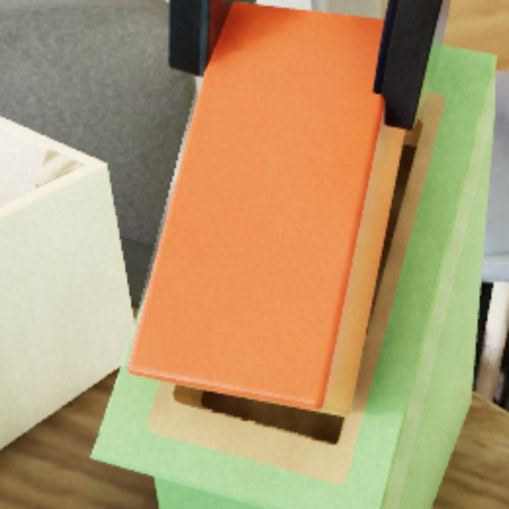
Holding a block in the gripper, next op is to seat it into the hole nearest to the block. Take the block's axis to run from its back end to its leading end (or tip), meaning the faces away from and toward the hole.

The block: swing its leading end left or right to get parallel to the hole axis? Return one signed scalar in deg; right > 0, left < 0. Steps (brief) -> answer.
Leading end at [304, 233]
20 mm back along its center line: [277, 203]
If it were straight, that would be at [280, 202]
The difference has a component of 2.6 px left
At about 6.25 px/mm, that's 2.6 / 6.25 = 0.4 mm
Its back end leans asin(0.4 / 20) = 1° that way, so its leading end points right
=> -1
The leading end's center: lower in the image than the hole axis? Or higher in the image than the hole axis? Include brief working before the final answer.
Leading end at [304, 233], hole at [301, 255]
Gap along the axis ≈ 2.9 mm
Pushed straight in, it lands at [307, 237]
Its miss has a component of 18.6 px up in the image
Scale that way ≈ 5.39 px/mm
Offset = 18.6 / 5.39 = 3.5 mm
=> Higher
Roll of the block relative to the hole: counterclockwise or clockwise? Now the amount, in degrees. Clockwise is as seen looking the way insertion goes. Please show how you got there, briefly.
Across its leading end, its midline runs from [267, 402] to [337, 80]
Matched to the hole, that would run from [255, 399] to [348, 82]
So it's rolled about 4° counterclockwise
=> Counterclockwise, 4 degrees
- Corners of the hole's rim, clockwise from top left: [270, 87], [424, 120], [337, 446], [170, 401]
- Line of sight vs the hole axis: 17 degrees
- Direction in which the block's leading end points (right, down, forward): [0.11, 0.29, 0.95]
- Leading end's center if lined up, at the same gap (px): [298, 252]
